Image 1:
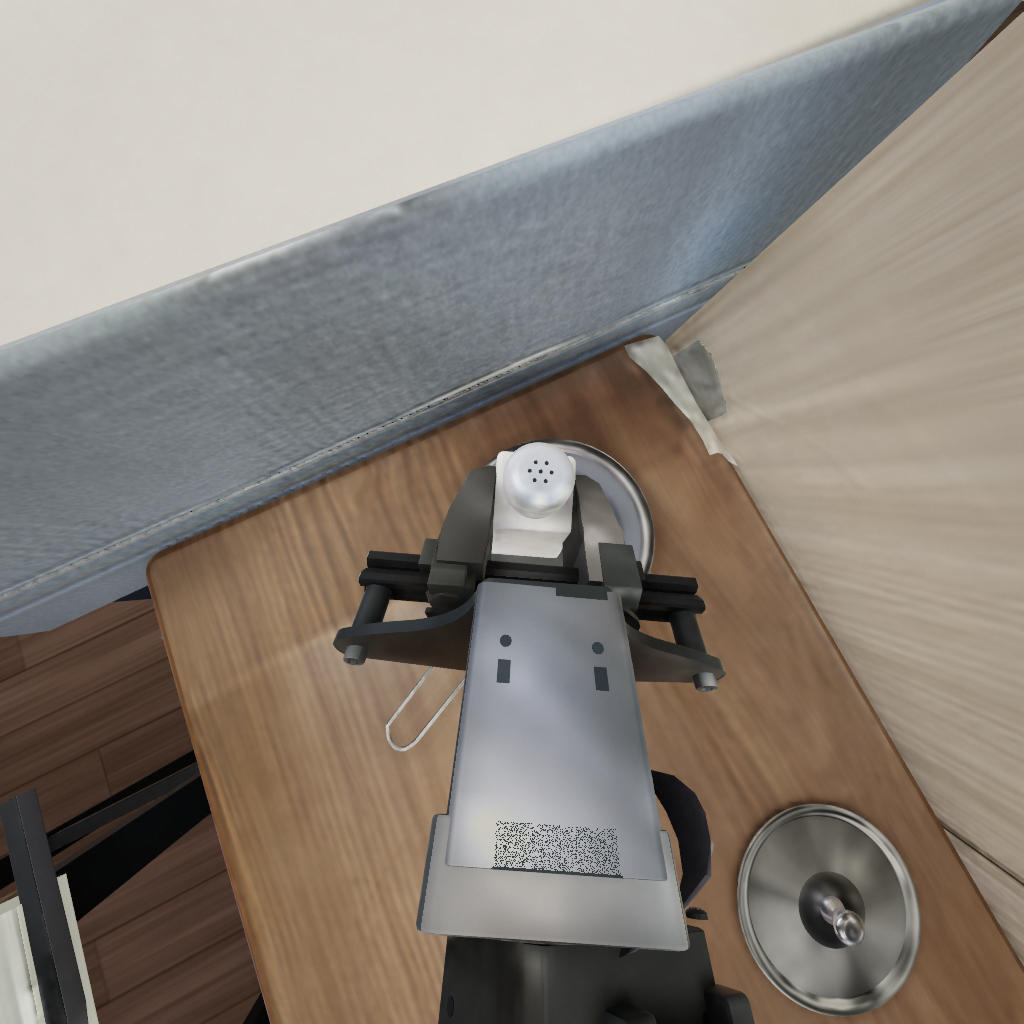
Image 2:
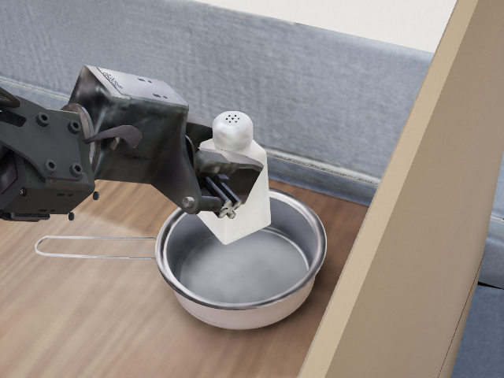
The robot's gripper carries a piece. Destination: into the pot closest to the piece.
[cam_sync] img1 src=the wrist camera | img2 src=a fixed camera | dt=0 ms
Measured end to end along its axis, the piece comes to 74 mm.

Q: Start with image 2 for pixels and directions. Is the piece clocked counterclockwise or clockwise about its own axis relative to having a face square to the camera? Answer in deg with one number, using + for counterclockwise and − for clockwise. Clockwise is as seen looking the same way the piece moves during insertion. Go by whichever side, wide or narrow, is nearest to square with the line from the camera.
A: 32.5
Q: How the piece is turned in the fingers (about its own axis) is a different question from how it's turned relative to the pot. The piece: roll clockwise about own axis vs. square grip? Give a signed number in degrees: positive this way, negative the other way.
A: -0.4
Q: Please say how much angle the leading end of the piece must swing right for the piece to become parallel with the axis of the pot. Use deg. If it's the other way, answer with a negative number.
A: 4.0
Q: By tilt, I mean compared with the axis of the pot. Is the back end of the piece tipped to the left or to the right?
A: right
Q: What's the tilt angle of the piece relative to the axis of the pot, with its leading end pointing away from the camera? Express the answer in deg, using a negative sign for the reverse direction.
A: -1.1
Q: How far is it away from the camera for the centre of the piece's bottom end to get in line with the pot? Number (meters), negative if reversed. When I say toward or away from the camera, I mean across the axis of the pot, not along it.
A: -0.016
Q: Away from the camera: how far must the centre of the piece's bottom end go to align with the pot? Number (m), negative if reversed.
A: -0.016
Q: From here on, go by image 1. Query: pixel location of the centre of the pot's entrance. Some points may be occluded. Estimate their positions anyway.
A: (554, 534)
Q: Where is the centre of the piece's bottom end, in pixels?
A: (525, 521)
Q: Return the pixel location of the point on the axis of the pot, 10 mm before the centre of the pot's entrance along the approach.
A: (556, 532)
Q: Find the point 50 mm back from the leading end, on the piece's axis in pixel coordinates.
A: (533, 494)
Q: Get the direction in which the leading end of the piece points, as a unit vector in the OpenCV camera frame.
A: [-0.02, 0.23, 0.97]
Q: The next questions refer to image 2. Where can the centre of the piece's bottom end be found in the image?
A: (233, 219)
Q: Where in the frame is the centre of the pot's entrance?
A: (240, 241)
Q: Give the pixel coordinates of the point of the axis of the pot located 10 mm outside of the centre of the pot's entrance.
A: (239, 229)
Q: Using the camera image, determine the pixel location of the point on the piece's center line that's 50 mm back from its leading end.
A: (232, 153)
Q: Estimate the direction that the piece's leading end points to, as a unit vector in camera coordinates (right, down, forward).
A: [-0.01, 0.76, 0.65]
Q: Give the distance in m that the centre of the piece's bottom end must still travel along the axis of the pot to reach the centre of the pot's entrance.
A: 0.004 m
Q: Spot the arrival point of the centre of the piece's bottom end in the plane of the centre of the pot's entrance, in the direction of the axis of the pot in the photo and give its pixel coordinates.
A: (233, 223)
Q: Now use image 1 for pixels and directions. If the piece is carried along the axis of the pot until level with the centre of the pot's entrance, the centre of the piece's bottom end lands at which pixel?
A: (524, 522)
